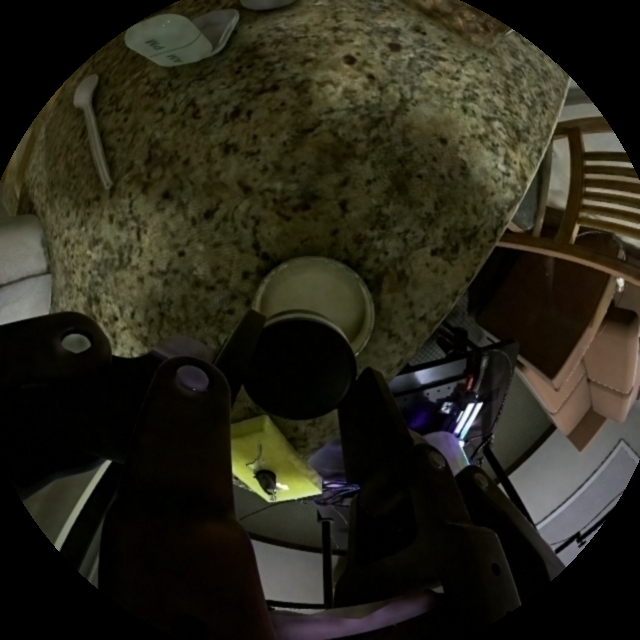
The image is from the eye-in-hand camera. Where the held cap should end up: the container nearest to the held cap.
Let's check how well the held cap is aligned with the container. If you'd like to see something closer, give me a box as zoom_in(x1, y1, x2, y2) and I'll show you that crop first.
zoom_in(210, 210, 470, 470)
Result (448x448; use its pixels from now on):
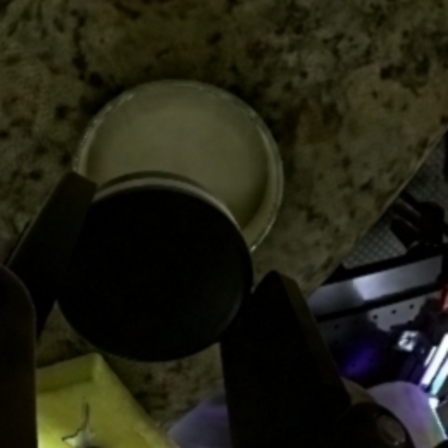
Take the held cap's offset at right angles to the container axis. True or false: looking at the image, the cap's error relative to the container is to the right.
False
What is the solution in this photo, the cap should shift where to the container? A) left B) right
B
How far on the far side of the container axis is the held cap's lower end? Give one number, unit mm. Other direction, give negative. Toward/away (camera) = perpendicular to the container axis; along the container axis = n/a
-2.8
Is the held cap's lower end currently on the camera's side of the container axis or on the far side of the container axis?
camera's side
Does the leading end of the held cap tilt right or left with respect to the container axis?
left
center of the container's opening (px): [176, 189]
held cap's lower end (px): [151, 256]
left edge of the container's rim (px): [75, 180]
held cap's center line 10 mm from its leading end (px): [153, 280]
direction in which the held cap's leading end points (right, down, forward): [-0.12, -0.32, 0.94]
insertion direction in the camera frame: [-0.02, -0.35, 0.94]
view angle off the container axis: 20 deg
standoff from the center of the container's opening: 52.1 mm
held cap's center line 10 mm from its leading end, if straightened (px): [148, 281]
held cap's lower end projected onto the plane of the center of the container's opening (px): [161, 180]
